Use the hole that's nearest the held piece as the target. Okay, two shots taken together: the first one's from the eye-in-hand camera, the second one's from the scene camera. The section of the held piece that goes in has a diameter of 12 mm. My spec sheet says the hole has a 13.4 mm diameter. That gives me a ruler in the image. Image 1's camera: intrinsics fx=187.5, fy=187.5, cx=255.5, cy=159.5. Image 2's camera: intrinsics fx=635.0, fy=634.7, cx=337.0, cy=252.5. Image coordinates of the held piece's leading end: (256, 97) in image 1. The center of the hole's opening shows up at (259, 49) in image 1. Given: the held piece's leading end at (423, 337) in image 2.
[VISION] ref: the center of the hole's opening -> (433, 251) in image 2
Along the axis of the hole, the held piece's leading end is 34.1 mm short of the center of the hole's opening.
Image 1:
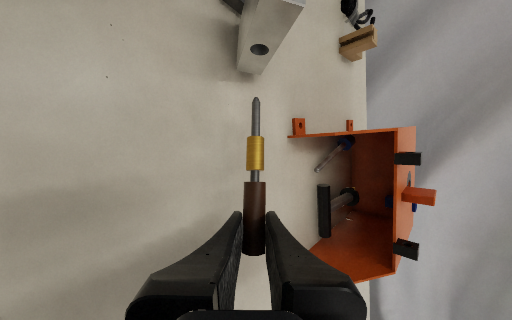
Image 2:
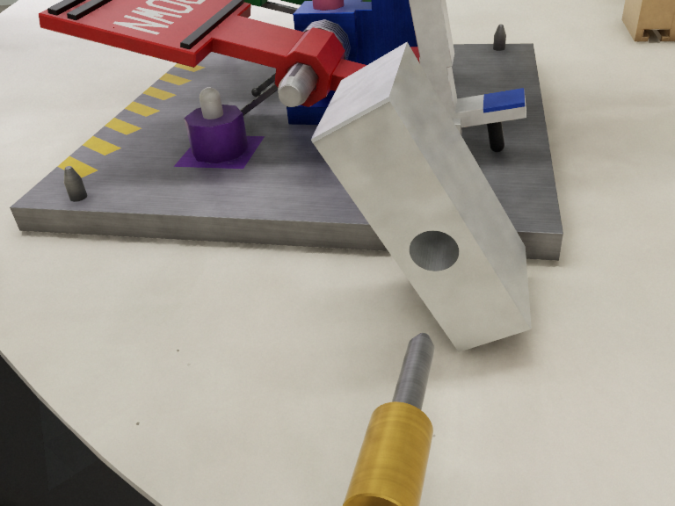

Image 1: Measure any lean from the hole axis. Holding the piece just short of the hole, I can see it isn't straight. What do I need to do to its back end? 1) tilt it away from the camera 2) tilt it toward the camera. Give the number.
1
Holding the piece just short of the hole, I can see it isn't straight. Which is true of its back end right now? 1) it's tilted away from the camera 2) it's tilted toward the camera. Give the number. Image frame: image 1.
2
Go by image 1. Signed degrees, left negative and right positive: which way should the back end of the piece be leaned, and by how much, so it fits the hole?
-2.9°
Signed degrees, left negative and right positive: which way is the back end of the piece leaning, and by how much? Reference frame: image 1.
+2.9°
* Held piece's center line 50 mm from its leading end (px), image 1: (255, 168)
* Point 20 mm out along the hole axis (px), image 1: (257, 77)
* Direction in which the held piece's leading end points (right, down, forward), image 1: [0.02, -0.99, 0.16]
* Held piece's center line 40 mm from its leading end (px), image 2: (390, 468)
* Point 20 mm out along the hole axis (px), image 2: (428, 298)
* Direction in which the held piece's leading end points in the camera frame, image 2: [0.26, -0.45, 0.85]
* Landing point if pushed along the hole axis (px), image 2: (434, 251)
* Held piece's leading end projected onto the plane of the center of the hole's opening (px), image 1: (259, 49)
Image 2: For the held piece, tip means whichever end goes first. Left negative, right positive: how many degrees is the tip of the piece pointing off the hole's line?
4.1°
